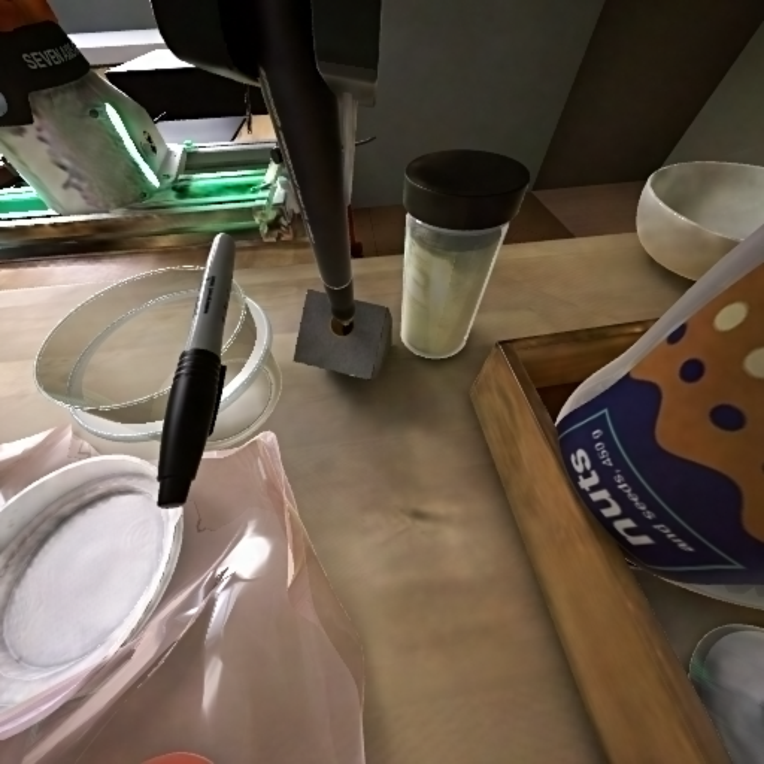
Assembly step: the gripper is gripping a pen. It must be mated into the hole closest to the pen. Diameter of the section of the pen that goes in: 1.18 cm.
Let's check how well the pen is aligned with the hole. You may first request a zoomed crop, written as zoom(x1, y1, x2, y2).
zoom(250, 280, 400, 430)
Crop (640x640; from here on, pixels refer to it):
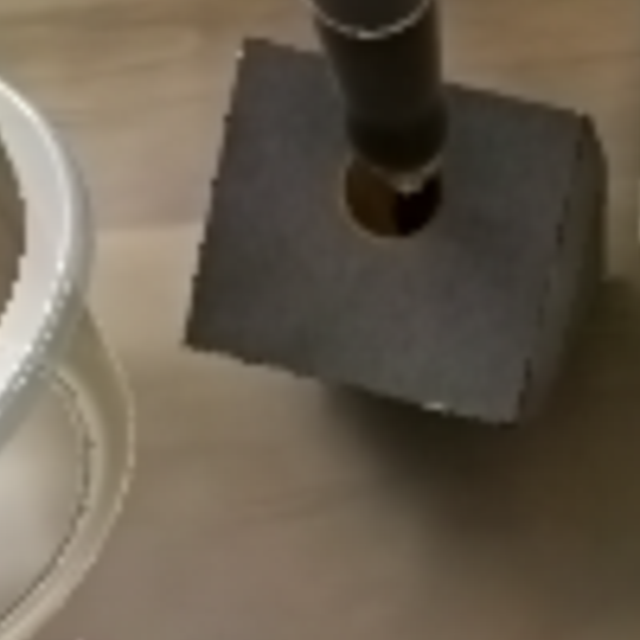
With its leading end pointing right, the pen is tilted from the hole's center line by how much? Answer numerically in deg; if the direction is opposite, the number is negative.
-9.0
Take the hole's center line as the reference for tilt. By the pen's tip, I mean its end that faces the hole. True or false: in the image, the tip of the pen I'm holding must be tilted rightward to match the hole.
True
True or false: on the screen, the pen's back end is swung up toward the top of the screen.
True
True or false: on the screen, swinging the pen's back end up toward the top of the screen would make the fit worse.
True
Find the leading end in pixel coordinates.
(409, 182)
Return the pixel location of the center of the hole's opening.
(391, 189)
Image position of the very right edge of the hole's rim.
(440, 188)
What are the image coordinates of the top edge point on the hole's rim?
(391, 139)
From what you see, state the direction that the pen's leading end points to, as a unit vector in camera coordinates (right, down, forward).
[-0.07, 0.11, 0.99]
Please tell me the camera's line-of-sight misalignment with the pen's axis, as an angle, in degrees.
19.0
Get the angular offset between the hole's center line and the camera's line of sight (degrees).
15.2
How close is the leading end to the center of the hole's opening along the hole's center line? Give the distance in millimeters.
Hard to tell from this far: about 0 to 8 mm. A closer look would help.
